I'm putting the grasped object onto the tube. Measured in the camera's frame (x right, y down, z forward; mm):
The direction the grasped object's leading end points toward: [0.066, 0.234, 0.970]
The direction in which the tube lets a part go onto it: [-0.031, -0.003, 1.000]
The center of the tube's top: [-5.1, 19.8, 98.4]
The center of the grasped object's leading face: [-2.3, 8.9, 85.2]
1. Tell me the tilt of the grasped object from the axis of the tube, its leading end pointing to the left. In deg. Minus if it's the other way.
-5

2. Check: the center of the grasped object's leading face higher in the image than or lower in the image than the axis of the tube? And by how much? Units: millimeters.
Higher, 11.0 mm

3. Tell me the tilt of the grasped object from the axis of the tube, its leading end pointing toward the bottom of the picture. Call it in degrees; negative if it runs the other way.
14

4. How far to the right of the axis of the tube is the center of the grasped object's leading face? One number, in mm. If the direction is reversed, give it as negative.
2.4
